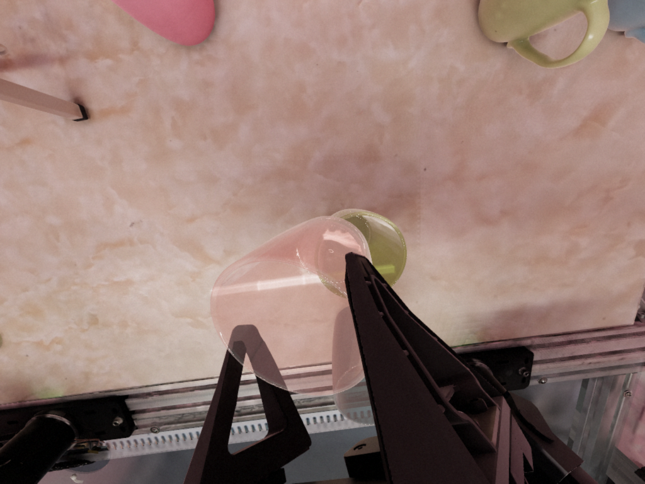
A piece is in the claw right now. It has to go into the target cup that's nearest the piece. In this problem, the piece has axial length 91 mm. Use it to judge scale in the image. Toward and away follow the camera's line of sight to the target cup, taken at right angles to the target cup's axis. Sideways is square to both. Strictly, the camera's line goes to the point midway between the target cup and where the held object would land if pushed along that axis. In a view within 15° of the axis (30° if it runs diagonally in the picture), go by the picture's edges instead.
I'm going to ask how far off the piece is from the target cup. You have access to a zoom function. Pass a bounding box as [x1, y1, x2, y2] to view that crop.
[200, 150, 460, 410]
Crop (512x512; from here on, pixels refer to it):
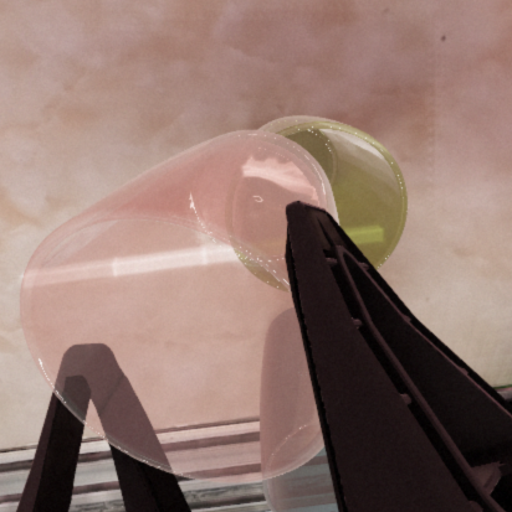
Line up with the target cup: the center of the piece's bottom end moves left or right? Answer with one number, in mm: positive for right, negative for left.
21
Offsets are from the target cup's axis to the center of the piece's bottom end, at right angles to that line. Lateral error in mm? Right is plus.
-21 mm
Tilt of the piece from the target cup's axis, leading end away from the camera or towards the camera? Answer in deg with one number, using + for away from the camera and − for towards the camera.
-1
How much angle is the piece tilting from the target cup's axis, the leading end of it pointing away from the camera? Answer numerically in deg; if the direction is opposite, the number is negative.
-1
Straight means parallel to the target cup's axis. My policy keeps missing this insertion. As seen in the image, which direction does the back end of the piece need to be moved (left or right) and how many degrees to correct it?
Right, 20 degrees
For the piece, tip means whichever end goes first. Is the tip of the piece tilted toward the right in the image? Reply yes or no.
yes
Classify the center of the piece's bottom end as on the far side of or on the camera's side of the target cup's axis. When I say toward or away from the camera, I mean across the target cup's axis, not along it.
camera's side
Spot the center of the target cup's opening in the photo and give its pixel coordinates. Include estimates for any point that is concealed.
(317, 214)
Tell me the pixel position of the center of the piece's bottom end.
(257, 200)
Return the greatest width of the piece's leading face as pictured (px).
150
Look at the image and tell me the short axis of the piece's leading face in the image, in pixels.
130
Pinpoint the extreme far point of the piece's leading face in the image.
(285, 262)
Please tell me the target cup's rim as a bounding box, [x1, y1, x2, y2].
[232, 130, 402, 291]
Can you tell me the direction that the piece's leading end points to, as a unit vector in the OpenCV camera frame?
[0.27, -0.40, 0.88]
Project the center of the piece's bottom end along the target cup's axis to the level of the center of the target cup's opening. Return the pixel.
(255, 188)
